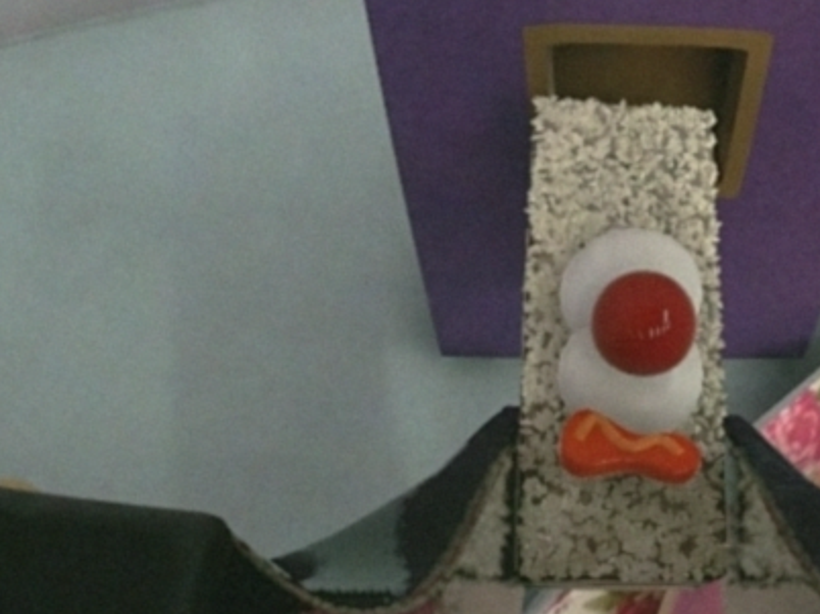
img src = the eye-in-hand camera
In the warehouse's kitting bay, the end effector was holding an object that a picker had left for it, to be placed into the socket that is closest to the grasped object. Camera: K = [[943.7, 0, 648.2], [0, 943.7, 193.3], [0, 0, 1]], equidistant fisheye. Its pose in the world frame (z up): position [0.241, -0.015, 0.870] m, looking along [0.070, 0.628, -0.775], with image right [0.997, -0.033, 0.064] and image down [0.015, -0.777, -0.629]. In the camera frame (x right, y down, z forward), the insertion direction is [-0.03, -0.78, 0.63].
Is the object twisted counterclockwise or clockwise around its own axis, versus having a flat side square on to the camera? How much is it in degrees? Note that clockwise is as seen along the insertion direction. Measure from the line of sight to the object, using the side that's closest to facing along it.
clockwise, 6.3°
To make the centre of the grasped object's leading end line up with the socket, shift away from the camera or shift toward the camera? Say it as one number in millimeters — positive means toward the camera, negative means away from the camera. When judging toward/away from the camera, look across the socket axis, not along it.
-0.1
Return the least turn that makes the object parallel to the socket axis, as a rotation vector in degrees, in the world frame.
[-12, 0, 0]
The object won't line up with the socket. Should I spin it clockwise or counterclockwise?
Spin it 4.4° counterclockwise.
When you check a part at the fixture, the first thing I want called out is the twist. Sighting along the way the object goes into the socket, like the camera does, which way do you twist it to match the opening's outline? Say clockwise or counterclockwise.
counterclockwise
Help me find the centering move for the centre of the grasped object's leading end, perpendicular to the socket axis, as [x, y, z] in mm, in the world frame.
[4.9, 0.0, 0.2]
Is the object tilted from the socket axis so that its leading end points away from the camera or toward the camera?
toward
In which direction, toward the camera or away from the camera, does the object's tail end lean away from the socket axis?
away
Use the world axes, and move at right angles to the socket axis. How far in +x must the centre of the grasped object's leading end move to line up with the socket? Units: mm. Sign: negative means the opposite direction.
+4.9
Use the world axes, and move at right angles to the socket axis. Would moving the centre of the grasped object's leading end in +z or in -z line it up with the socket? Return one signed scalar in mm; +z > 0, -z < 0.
+0.2
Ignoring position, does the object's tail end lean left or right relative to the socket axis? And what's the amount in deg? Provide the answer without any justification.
left, 1.0°
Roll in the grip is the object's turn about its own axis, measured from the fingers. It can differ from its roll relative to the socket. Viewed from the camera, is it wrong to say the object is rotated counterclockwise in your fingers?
Yes
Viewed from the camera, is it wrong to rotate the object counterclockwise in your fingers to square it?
No
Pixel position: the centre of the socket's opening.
[642, 119]
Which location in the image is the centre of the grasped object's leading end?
[614, 145]
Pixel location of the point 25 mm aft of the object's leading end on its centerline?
[613, 283]
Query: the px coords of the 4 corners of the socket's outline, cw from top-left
[546, 42], [749, 47], [723, 184], [550, 182]
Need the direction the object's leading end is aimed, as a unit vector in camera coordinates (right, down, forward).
[-0.01, -0.89, 0.45]
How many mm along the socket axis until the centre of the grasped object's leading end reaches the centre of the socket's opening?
6.0 mm
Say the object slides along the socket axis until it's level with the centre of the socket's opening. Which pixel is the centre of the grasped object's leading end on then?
[613, 119]
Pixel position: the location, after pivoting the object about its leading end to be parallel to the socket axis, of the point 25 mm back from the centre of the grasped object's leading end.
[615, 267]
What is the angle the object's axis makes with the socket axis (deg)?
12.1°
